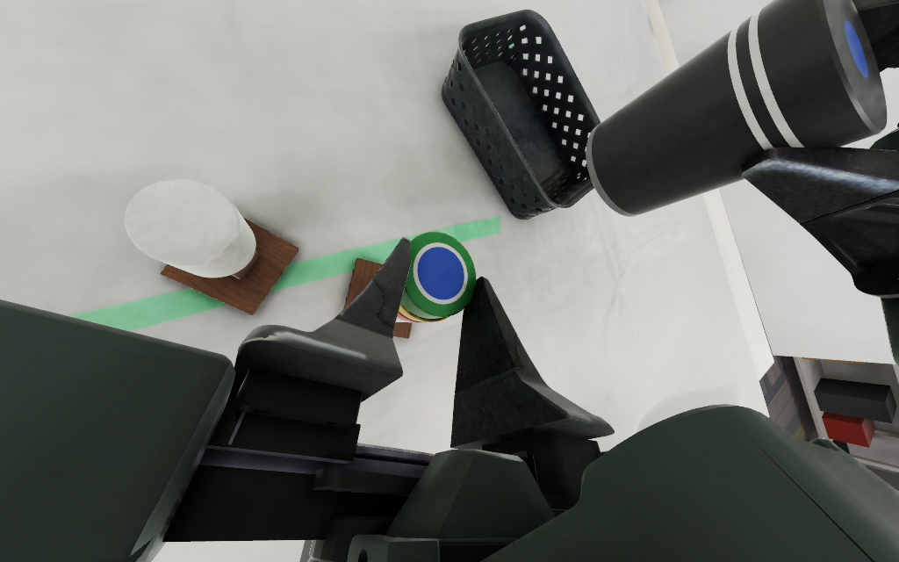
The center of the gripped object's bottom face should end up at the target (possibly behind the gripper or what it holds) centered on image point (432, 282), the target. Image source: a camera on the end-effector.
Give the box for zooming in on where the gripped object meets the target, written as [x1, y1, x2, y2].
[380, 180, 540, 340]
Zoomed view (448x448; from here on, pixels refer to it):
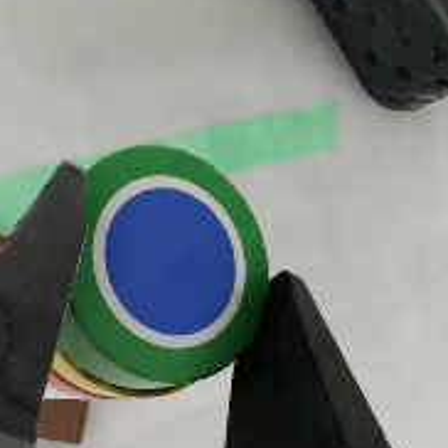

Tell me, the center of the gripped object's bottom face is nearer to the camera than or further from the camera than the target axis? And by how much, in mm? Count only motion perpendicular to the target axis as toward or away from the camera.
nearer, 2 mm

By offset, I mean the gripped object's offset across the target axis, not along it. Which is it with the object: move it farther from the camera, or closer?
Move it farther from the camera, 2 mm.

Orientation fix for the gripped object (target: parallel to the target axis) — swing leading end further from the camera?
yes

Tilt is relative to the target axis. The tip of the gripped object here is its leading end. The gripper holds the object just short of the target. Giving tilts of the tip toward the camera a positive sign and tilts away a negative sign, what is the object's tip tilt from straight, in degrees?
+7.2°

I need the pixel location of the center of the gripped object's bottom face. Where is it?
(137, 275)

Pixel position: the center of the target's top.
(146, 286)

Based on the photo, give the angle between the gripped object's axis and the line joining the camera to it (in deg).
29.6 deg

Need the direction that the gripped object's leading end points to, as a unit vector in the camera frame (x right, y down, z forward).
[-0.52, 0.18, 0.84]

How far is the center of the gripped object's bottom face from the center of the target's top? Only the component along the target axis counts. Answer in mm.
3 mm

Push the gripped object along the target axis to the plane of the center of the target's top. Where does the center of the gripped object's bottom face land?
(131, 277)

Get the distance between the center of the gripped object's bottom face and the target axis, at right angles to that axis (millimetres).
3 mm
